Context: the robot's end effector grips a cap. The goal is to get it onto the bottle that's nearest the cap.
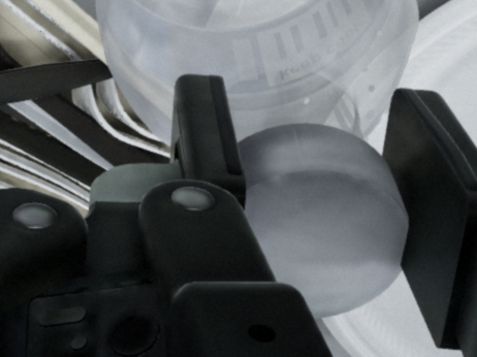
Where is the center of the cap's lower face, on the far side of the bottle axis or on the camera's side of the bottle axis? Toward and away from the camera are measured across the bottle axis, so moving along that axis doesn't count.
far side
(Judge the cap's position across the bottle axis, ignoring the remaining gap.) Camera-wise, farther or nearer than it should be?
Farther
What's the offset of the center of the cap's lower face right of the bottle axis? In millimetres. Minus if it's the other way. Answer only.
0
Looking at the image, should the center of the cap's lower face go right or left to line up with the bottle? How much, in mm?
0 mm
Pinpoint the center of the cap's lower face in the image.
(296, 196)
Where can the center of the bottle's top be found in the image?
(288, 167)
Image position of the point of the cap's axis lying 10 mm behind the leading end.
(306, 240)
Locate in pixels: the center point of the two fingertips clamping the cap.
(298, 137)
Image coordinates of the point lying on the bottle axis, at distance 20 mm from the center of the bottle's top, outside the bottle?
(310, 256)
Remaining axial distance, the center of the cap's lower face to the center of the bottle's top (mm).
1 mm
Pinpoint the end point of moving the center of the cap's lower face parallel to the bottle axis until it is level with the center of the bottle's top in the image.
(295, 193)
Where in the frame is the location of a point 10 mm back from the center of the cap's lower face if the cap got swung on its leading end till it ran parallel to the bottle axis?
(306, 240)
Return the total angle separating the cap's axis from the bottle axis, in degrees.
0
